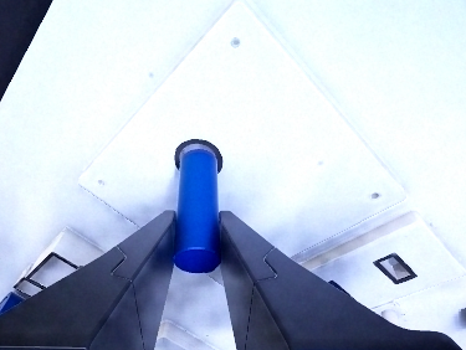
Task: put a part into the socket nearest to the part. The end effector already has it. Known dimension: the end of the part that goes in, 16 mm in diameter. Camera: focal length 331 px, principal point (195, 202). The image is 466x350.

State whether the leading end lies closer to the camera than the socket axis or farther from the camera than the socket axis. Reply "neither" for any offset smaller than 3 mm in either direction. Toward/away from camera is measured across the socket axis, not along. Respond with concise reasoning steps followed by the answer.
Leading end at (198, 162), socket at (197, 160)
Gap along the axis ≈ 5.0 mm
Pushed straight in, it lands at (200, 156)
Its miss has a component of 4.3 px closer to the camera
Scale that way ≈ 1.9 px/mm
Offset = 4.3 / 1.9 = 2.3 mm
=> neither
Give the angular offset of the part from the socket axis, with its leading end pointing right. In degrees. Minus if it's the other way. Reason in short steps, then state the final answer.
Leading end at (198, 162)
30 mm back along its center line: (198, 216)
If it were straight, that would be at (188, 207)
The difference has a component of 12.2 px right
At about 2.73 px/mm, that's 12.2 / 2.73 = 4.5 mm
Its back end leans asin(4.5 / 30) = 9° that way, so its leading end points left
=> -9
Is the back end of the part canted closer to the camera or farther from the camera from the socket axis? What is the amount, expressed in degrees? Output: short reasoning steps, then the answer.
Leading end at (198, 162)
30 mm back along its center line: (198, 216)
If it were straight, that would be at (188, 207)
The difference has a component of 7.3 px farther from the camera
At about 2.02 px/mm, that's 7.3 / 2.02 = 3.6 mm
Its back end leans asin(3.6 / 30) = 7° that way, so its leading end points closer to the camera
=> farther, 7°
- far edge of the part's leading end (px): (195, 176)
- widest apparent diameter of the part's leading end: 37 px
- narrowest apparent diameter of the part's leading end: 28 px
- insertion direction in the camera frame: [0.14, -0.63, 0.76]
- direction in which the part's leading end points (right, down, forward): [0.01, -0.75, 0.67]
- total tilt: 11°
